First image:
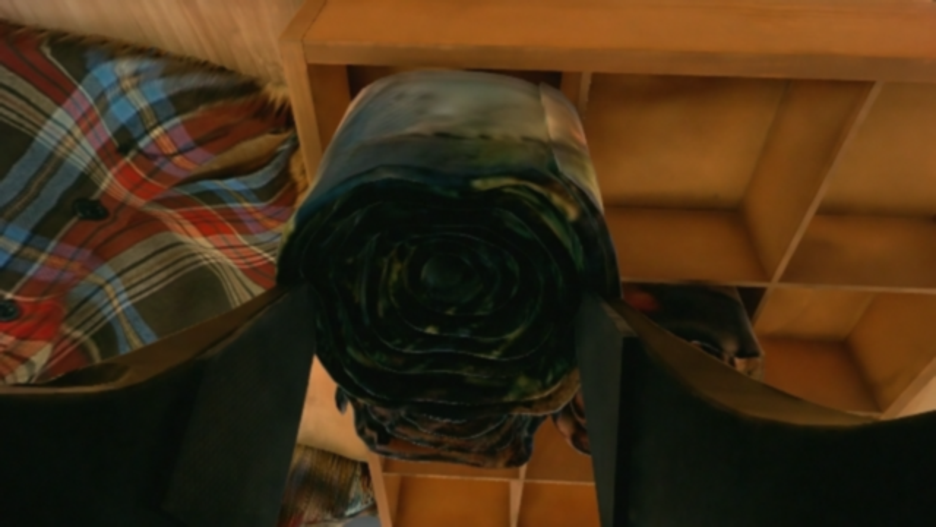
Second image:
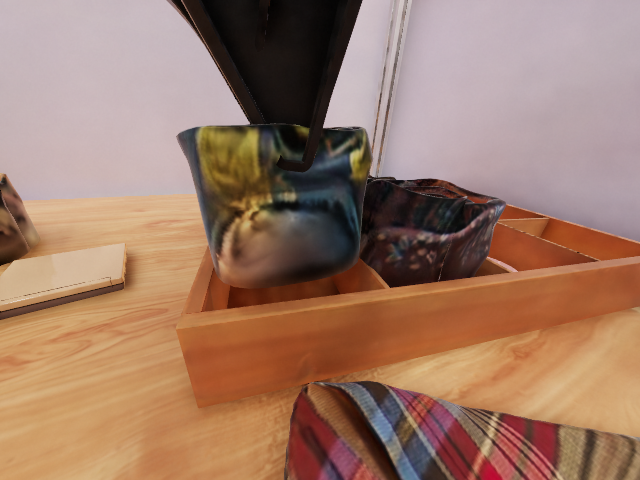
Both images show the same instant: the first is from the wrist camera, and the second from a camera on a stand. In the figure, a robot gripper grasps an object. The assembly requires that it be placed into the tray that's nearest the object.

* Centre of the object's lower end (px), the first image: (462, 188)
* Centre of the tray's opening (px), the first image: (445, 182)
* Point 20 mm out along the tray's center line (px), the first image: (441, 219)
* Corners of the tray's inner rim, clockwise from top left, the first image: (305, 61), (584, 70), (552, 274), (343, 266)
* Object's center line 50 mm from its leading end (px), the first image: (452, 286)
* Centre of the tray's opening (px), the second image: (290, 255)
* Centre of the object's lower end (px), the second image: (287, 244)
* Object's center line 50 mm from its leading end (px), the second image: (279, 156)
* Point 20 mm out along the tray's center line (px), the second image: (290, 223)
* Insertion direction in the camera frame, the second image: [-0.06, 0.90, 0.42]
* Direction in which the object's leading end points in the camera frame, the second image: [0.01, 0.90, 0.44]
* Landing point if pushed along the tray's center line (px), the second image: (287, 251)
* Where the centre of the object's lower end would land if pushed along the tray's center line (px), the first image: (463, 180)
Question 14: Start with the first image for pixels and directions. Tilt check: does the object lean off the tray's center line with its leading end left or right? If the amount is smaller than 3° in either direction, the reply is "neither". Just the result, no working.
neither
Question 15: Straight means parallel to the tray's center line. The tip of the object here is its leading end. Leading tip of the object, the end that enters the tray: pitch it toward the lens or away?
Toward the lens
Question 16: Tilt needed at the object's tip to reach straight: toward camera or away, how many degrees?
Toward, 5°
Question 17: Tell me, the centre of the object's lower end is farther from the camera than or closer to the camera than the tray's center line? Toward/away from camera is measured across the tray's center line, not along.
Closer
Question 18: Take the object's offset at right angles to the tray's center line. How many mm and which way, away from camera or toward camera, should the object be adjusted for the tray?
1.7 mm away from the camera.
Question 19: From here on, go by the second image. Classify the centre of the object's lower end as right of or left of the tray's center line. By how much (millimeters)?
Left, 2.0 mm
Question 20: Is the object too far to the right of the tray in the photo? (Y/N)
N
